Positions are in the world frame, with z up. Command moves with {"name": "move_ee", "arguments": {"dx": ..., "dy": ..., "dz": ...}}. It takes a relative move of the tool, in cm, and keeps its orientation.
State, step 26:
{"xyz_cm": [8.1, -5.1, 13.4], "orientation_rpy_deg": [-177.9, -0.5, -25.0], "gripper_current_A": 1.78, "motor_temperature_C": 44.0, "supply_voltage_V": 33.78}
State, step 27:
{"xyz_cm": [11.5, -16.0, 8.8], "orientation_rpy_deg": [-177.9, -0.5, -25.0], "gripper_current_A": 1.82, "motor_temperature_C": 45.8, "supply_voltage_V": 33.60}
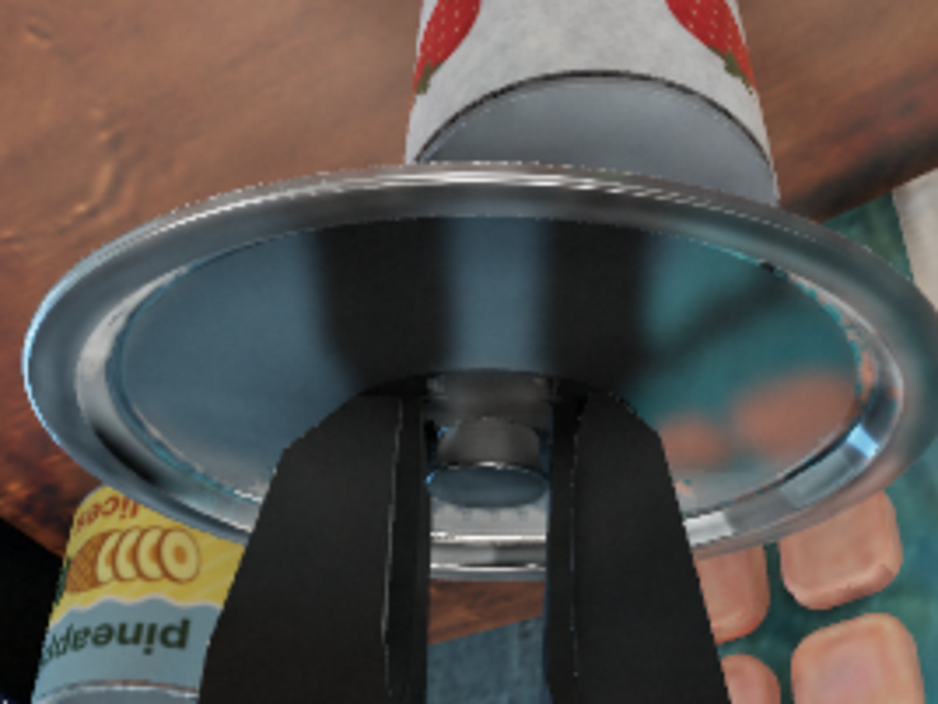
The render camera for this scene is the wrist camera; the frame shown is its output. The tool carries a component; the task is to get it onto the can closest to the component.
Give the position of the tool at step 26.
[8.1, -5.1, 13.4]
